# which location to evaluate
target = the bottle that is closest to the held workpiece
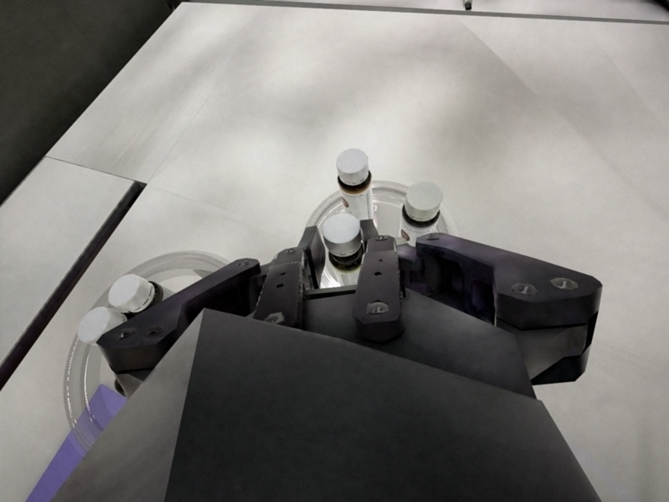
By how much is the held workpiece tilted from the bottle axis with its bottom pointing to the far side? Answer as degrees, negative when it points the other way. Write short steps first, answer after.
Bottom at (343, 242)
10 mm back along its center line: (341, 231)
If it were straight, that would be at (341, 234)
The difference has a component of 2.8 px to the far side
At about 1.59 px/mm, that's 2.8 / 1.59 = 1.8 mm
Its upper end leans asin(1.8 / 10) = 10° that way, so its bottom points to the near side
So: -10

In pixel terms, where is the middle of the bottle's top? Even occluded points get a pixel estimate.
(345, 246)

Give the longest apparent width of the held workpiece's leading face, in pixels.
35

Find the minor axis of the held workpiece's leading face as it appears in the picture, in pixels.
28

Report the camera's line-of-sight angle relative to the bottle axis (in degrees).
26

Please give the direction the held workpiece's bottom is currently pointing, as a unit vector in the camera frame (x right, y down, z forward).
[0.15, 0.57, 0.81]

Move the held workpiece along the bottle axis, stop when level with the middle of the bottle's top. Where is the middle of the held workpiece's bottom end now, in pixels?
(345, 246)
